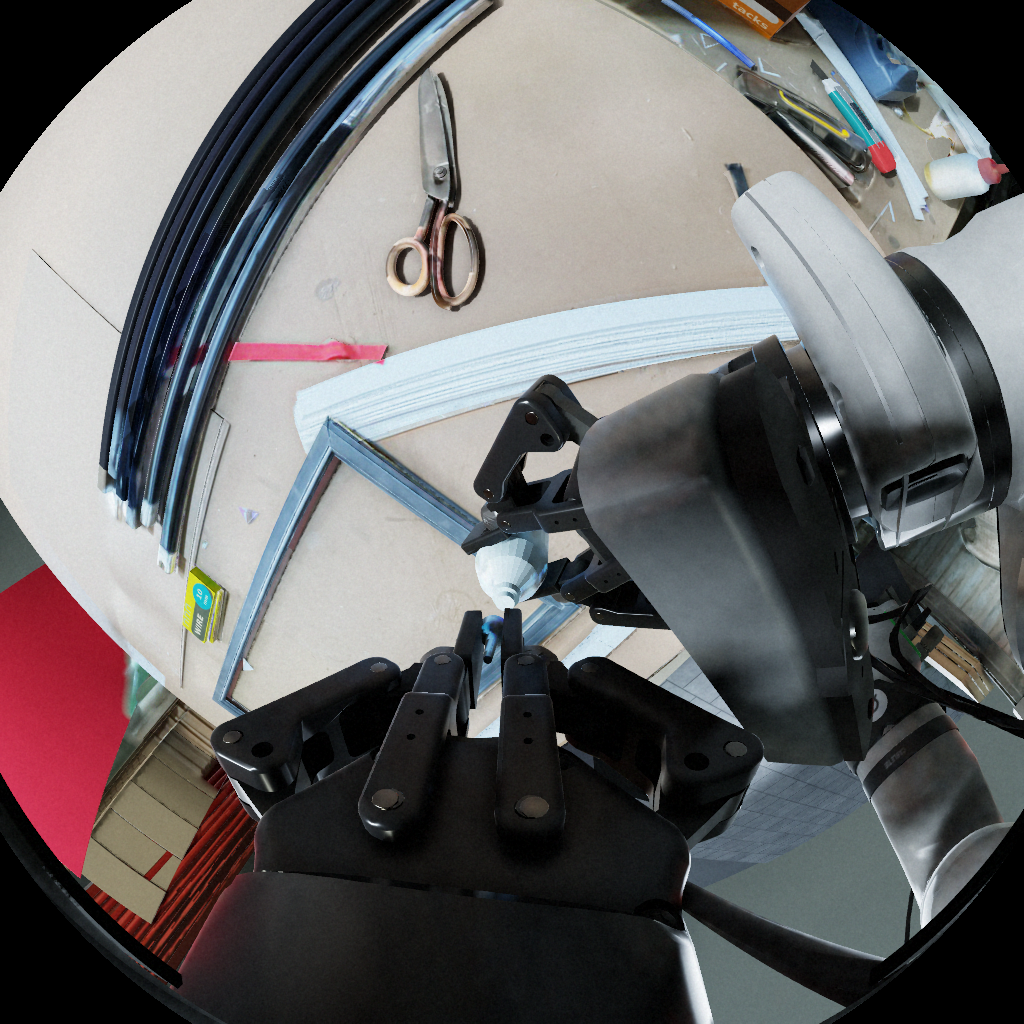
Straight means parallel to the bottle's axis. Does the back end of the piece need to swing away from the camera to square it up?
Yes
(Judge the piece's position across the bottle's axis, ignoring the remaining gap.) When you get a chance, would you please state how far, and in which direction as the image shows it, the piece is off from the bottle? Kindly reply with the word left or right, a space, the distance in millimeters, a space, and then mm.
left 3.2 mm
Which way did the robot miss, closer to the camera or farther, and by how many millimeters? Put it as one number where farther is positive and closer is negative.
-6.4 mm
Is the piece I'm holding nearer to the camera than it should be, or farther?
It's nearer than it should be.
